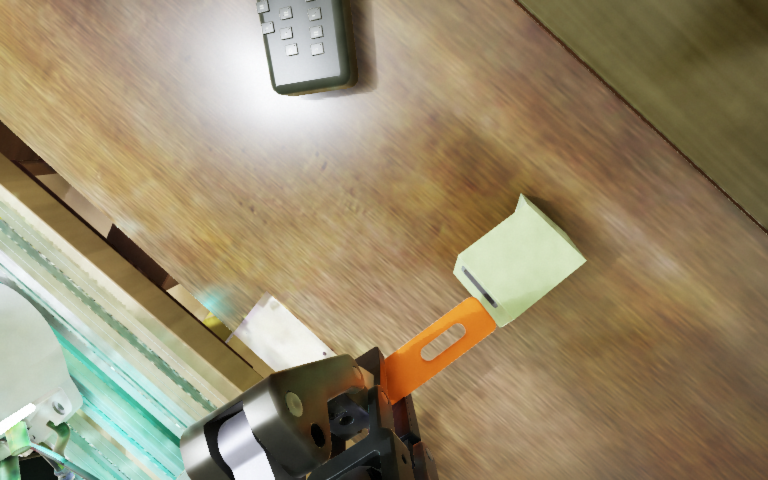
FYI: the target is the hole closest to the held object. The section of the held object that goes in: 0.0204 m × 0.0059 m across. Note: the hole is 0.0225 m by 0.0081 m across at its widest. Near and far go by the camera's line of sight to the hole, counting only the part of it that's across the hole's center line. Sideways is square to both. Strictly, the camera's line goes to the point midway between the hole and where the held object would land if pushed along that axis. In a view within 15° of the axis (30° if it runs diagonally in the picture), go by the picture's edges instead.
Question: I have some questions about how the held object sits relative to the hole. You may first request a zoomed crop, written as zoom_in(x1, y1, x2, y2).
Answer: zoom_in(370, 220, 600, 450)
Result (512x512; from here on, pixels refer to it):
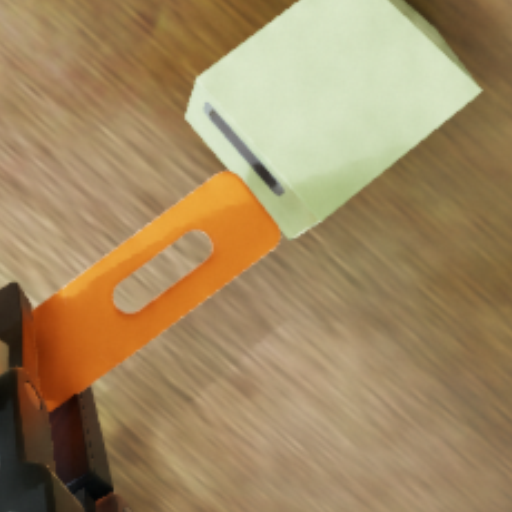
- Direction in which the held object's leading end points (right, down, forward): [0.81, -0.58, 0.06]
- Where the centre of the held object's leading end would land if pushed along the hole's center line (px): (276, 185)
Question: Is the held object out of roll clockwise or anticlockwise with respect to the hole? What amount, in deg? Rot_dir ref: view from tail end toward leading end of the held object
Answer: 6 degrees clockwise
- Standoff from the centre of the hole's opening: 5.6 mm
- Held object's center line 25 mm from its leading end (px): (170, 266)
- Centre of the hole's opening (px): (242, 148)
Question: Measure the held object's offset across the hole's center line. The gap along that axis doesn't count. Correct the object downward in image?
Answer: No
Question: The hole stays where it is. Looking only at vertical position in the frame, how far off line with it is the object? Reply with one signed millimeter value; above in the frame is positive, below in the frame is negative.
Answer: -11.2 mm
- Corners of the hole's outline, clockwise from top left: (212, 107), (278, 183), (272, 190), (208, 116)
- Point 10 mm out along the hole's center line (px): (209, 174)
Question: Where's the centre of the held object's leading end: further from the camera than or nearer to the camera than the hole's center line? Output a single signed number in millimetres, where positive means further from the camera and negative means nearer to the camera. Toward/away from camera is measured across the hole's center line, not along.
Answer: -2.2
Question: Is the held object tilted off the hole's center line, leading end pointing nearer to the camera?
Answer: Yes
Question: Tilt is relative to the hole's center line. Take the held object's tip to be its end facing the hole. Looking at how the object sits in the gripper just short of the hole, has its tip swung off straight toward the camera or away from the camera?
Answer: Its tip has swung 4° toward the camera.
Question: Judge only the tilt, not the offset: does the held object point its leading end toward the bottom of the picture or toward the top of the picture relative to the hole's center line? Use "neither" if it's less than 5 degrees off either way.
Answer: neither
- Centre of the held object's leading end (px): (257, 200)
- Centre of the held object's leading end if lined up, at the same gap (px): (223, 163)
